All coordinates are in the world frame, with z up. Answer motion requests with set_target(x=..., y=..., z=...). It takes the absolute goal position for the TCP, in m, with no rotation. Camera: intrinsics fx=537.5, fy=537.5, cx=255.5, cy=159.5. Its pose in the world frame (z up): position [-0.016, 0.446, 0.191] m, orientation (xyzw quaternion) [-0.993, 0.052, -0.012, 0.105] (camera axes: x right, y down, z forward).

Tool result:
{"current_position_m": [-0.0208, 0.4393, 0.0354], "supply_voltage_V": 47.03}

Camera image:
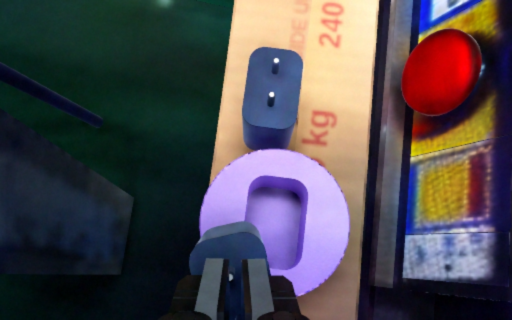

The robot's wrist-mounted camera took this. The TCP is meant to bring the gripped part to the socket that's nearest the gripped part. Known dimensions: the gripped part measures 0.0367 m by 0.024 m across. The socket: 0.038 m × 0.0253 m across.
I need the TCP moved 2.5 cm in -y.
set_target(x=-0.0208, y=0.4143, z=0.0354)
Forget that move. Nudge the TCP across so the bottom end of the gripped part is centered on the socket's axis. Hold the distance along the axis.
set_target(x=-0.0032, y=0.4569, z=0.0354)
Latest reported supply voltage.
47.03 V
